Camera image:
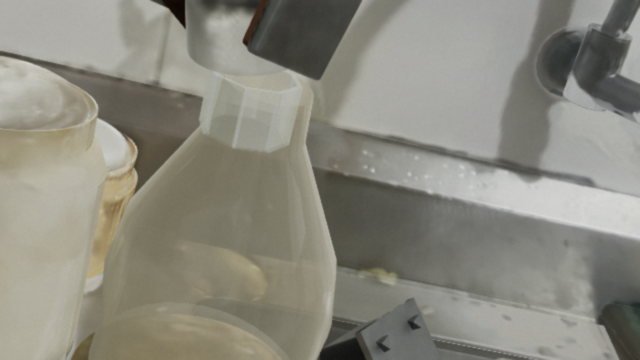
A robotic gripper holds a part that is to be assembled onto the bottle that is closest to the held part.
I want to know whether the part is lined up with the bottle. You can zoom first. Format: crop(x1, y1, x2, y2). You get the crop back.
crop(120, 0, 340, 220)
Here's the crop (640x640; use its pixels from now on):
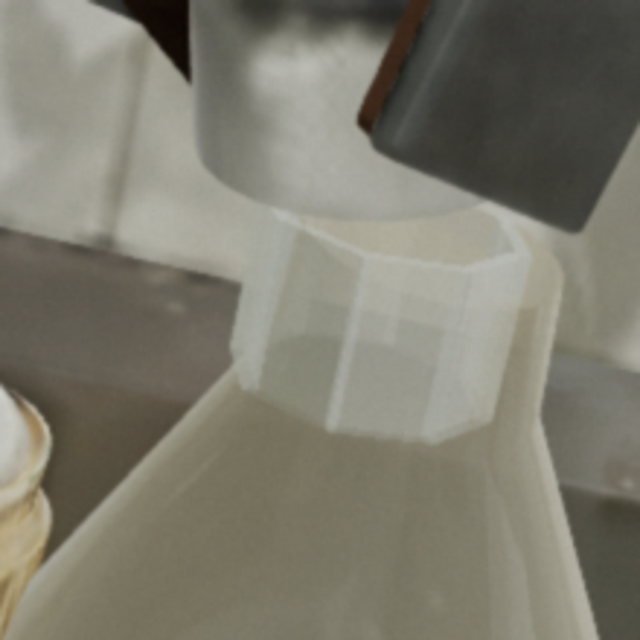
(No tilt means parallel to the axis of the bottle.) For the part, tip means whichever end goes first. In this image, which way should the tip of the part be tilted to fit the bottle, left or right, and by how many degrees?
Left, 11 degrees
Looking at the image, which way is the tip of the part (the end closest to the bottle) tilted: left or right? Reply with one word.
right
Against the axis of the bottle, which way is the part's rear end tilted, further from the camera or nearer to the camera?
nearer
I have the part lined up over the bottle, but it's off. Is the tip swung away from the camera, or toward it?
Away from the camera.
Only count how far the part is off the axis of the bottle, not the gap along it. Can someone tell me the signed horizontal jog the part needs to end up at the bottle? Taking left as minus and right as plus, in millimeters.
+4 mm
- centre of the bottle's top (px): (398, 216)
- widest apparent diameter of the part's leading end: 346 px
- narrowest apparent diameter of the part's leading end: 159 px
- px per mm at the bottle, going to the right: 11.4
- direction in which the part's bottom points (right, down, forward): [-0.05, 0.81, 0.58]
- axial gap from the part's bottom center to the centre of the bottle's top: 6 mm
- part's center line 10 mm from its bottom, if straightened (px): (392, 27)
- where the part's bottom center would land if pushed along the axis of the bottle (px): (352, 206)
